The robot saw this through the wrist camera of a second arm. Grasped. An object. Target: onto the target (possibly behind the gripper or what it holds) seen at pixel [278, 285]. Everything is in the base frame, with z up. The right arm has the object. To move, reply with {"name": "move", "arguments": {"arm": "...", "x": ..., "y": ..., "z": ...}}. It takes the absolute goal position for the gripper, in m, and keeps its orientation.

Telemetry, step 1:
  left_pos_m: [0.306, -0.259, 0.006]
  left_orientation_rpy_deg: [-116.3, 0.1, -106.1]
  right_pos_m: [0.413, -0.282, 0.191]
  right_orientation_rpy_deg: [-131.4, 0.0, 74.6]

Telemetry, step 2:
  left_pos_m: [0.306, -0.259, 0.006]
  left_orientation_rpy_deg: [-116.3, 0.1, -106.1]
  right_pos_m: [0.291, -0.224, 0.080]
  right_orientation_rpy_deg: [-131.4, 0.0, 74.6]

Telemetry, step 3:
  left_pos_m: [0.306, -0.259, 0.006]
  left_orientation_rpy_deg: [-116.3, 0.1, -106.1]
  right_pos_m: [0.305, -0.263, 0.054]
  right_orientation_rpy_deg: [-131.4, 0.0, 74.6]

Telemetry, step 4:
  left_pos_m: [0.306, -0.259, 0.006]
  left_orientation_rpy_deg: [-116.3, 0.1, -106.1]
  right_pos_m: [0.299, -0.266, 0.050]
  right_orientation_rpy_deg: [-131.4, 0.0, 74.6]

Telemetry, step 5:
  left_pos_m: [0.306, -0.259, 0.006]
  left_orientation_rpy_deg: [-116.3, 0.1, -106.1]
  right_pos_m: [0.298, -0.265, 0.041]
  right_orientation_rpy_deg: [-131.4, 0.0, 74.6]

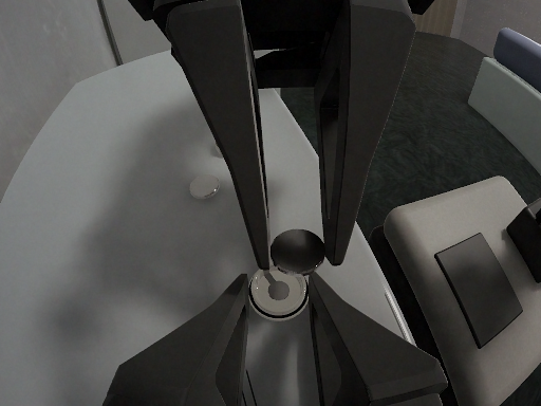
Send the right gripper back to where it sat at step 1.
{"name": "move", "arguments": {"arm": "right", "x": 0.413, "y": -0.282, "z": 0.191}}
